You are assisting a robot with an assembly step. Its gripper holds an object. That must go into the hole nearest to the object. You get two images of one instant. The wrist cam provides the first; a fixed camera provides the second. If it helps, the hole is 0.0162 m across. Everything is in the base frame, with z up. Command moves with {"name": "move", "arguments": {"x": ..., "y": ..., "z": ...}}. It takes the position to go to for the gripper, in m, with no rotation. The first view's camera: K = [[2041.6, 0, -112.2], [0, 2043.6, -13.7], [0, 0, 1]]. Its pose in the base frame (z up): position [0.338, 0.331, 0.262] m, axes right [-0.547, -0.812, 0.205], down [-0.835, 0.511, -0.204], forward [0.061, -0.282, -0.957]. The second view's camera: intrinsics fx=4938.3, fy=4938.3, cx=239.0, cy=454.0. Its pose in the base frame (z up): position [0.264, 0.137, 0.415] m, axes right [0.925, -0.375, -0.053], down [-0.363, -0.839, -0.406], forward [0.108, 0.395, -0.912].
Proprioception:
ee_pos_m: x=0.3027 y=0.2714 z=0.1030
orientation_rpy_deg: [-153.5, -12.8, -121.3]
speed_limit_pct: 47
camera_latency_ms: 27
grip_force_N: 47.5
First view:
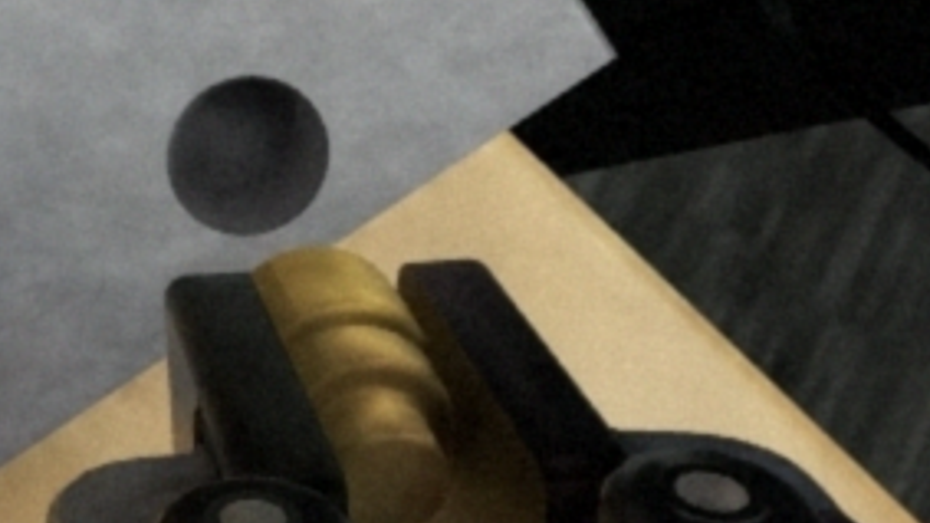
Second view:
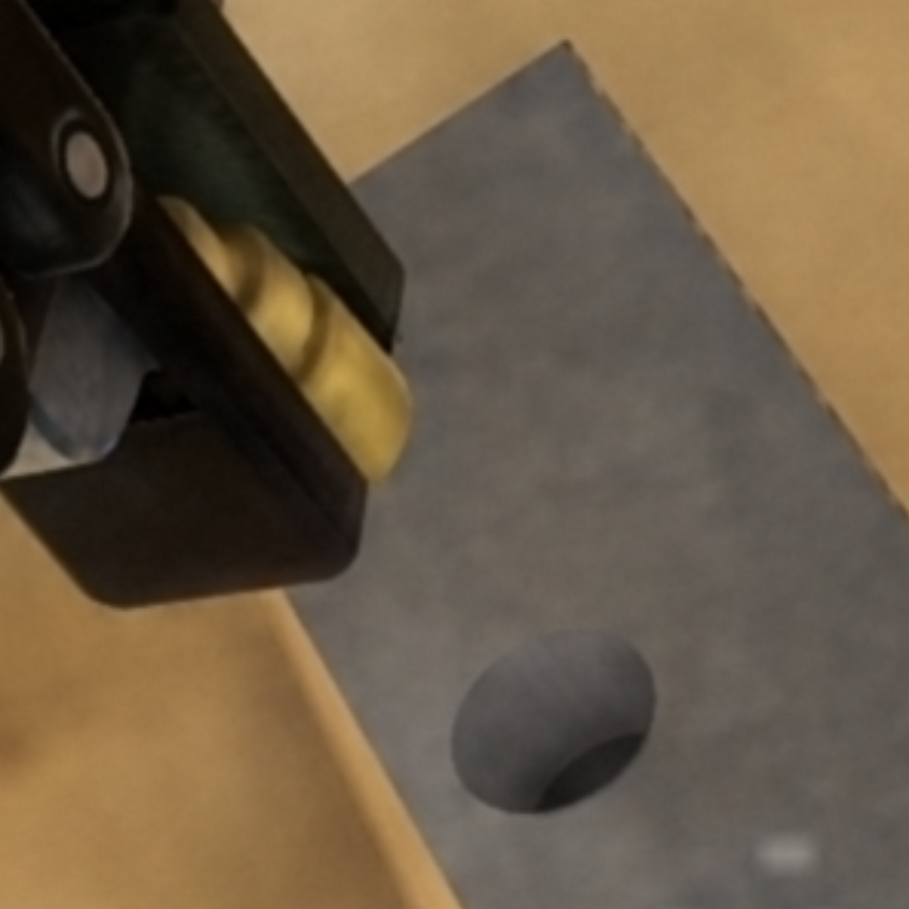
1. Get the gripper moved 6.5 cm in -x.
{"name": "move", "arguments": {"x": 0.2377, "y": 0.2714, "z": 0.1030}}
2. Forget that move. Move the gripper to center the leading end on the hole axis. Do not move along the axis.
{"name": "move", "arguments": {"x": 0.3050, "y": 0.2681, "z": 0.1050}}
